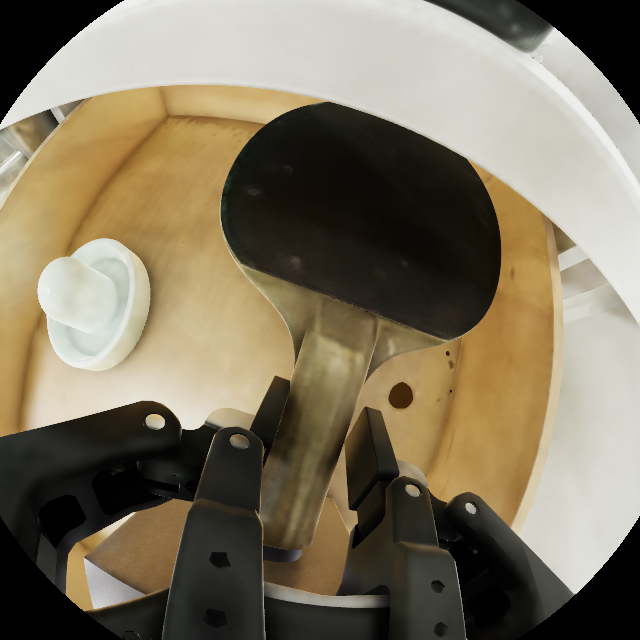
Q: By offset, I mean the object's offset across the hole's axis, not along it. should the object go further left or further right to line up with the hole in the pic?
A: further left
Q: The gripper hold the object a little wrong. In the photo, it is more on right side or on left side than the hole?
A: Right side
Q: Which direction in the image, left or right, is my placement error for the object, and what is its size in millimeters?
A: Right, 2.6 mm
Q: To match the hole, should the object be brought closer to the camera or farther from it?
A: Farther
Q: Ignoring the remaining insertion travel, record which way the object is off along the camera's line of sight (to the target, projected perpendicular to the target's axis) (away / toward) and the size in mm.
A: Toward, 2.4 mm
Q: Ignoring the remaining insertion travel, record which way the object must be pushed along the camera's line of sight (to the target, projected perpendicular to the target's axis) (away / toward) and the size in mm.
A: Away, 2.4 mm
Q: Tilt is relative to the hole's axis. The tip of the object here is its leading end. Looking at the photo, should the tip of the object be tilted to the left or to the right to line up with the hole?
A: To the right.
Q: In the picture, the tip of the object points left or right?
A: left
